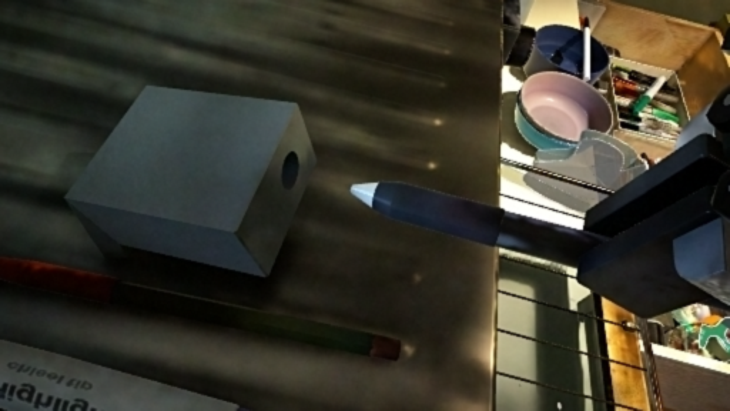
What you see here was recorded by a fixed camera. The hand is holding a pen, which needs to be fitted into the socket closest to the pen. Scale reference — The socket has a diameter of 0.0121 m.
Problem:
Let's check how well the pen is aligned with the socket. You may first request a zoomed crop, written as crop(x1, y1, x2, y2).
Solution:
crop(250, 90, 490, 330)
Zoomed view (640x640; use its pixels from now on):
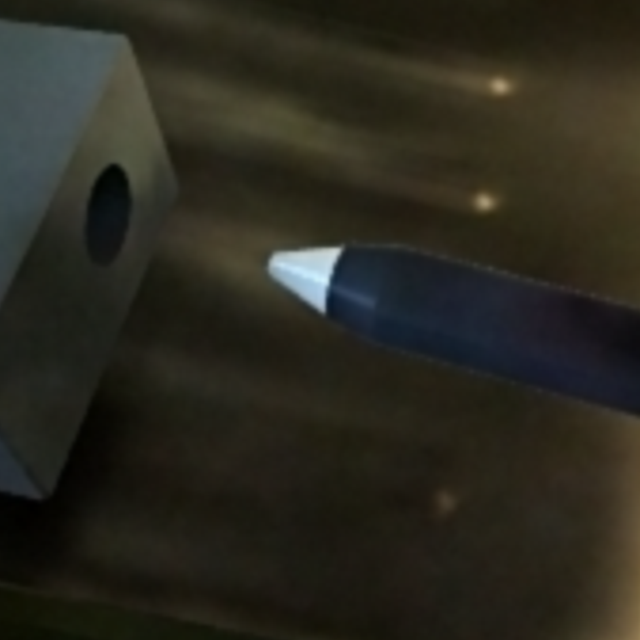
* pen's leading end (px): (271, 263)
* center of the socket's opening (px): (109, 216)
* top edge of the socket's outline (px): (117, 164)
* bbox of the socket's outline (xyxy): [85, 164, 131, 268]
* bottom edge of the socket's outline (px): (101, 268)
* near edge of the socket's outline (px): (86, 212)
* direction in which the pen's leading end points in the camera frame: [-0.93, -0.26, 0.27]
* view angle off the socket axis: 65.6 deg
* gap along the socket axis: 20.1 mm
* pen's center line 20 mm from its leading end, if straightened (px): (446, 292)
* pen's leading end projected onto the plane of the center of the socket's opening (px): (108, 236)

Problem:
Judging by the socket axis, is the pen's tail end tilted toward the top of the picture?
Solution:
no

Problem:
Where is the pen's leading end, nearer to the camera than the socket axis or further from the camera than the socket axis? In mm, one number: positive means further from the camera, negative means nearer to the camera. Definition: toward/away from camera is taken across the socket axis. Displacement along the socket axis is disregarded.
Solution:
+0.6

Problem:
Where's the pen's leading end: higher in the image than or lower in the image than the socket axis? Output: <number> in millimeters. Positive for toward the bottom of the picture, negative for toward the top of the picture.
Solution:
+2.4

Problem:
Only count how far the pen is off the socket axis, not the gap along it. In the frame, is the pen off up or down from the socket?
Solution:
down
